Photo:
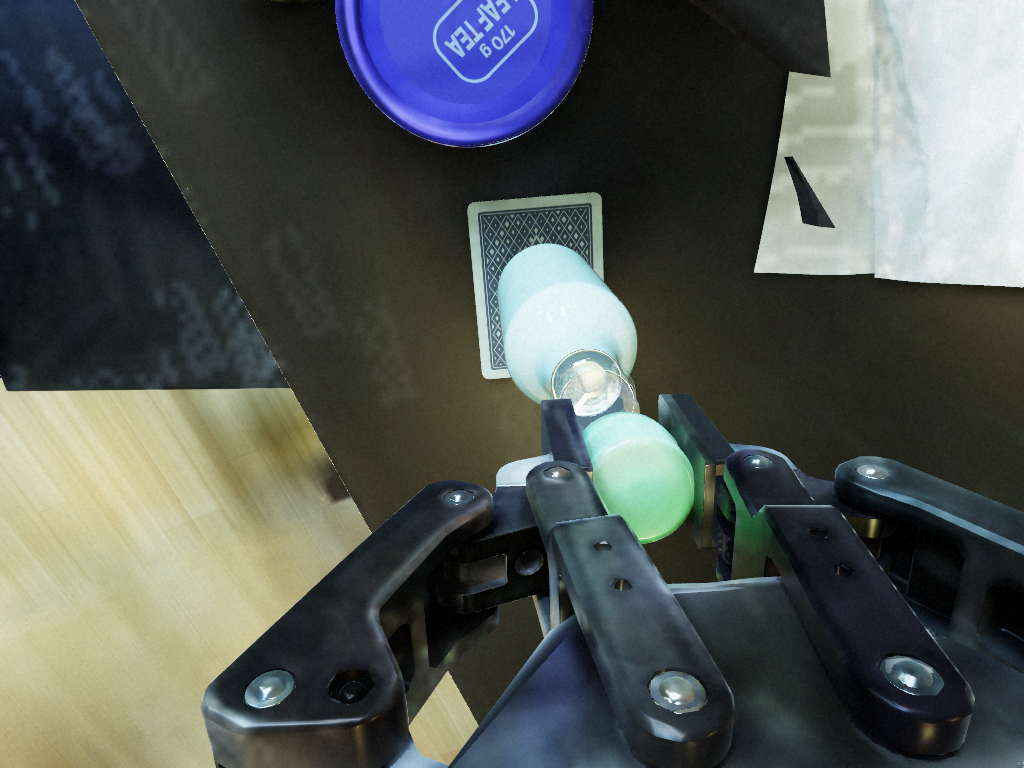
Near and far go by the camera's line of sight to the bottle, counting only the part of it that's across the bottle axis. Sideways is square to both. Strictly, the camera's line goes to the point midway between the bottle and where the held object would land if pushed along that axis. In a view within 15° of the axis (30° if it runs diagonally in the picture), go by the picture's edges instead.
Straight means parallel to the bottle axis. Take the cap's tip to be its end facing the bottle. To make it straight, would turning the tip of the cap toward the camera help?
Yes
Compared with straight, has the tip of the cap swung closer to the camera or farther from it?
farther
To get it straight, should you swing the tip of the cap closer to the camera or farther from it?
closer
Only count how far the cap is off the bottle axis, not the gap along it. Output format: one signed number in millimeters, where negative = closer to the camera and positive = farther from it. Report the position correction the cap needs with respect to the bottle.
-1.9
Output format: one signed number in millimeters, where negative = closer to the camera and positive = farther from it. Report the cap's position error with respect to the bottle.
1.9
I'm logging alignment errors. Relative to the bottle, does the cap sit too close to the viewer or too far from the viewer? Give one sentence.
It sits too far from the viewer.
